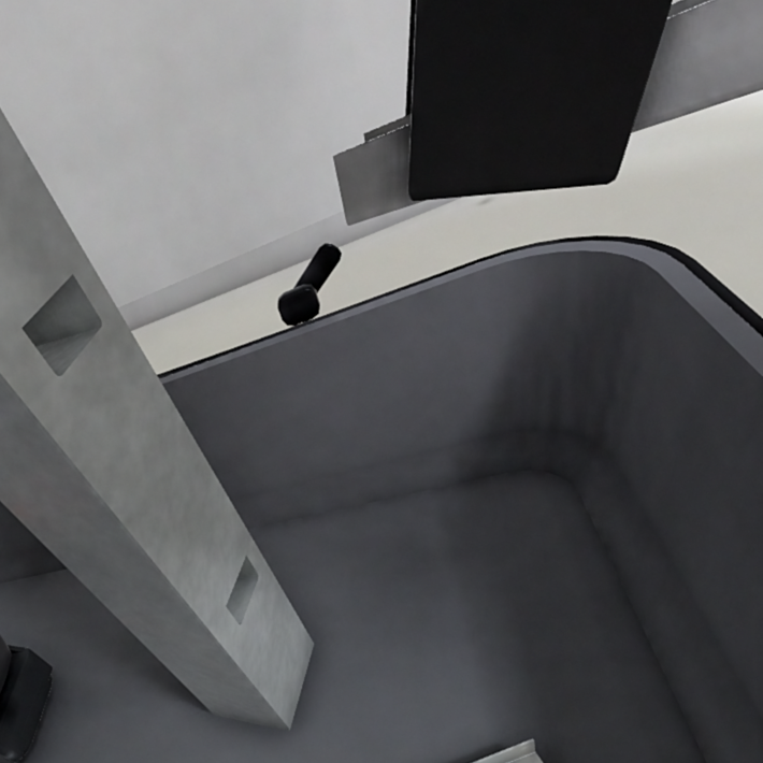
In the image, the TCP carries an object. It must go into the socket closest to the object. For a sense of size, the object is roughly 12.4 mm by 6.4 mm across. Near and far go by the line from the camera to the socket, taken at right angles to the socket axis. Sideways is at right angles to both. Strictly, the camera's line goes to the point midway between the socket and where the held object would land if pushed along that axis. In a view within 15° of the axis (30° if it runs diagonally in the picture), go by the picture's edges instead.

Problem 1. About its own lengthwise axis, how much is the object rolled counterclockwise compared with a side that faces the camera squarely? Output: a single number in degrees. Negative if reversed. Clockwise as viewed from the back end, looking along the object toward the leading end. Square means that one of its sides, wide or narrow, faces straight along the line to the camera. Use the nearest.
6.4
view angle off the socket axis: 45.7 degrees
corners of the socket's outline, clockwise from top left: (72, 274), (103, 324), (59, 379), (21, 328)
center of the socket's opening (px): (66, 325)
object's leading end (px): (356, 178)
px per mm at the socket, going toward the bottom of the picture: 7.5
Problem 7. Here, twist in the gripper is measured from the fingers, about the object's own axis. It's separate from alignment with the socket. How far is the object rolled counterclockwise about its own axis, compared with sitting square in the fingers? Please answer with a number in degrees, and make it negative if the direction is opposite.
-8.1
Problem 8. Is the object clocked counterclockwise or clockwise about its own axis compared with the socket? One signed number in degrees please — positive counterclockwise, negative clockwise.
-9.9
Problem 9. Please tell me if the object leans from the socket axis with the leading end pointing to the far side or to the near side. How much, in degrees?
far side, 0.8 degrees
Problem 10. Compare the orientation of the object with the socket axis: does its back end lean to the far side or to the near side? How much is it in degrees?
near side, 0.8 degrees
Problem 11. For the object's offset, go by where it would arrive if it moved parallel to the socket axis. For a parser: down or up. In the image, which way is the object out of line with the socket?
up
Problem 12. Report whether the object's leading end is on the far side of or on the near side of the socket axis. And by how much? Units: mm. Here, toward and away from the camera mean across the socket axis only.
far side, 5 mm
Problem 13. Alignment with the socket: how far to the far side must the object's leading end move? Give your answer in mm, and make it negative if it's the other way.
-5
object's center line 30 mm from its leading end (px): (745, 32)
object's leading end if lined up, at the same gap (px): (350, 236)
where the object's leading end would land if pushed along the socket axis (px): (75, 283)
